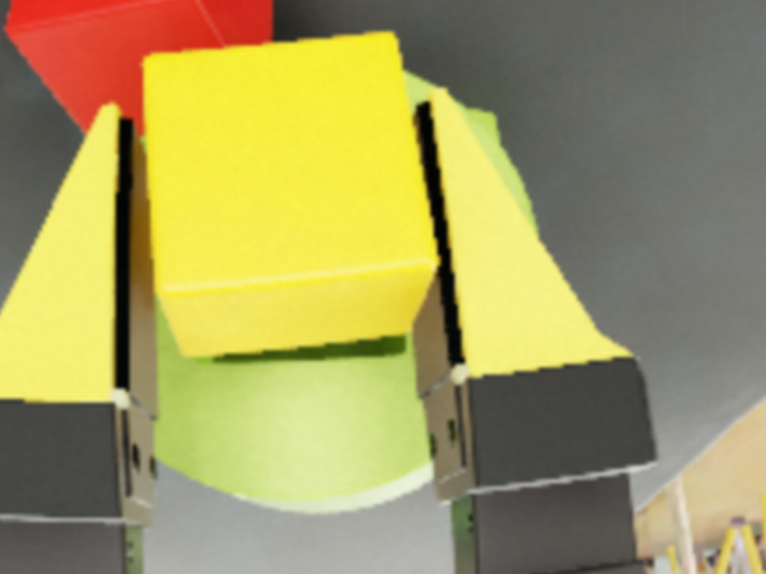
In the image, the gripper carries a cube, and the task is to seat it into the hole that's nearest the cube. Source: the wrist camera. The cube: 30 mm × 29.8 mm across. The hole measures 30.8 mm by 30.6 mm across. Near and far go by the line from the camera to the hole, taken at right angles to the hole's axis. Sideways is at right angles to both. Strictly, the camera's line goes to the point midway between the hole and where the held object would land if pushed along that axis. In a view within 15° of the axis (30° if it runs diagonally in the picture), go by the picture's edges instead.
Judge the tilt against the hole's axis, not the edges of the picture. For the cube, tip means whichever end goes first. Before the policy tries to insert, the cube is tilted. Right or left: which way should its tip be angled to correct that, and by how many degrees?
Right, 7 degrees
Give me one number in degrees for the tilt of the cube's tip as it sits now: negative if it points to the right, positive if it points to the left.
+7°
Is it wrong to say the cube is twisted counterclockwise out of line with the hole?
No
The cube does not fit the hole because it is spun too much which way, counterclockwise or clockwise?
counterclockwise
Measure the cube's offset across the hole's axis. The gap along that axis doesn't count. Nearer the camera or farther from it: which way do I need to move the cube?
Farther from it.
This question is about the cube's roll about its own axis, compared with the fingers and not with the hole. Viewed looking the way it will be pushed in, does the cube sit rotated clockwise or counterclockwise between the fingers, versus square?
counterclockwise
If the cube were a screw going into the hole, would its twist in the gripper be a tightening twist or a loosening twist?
It would be a loosening twist of 6 degrees.
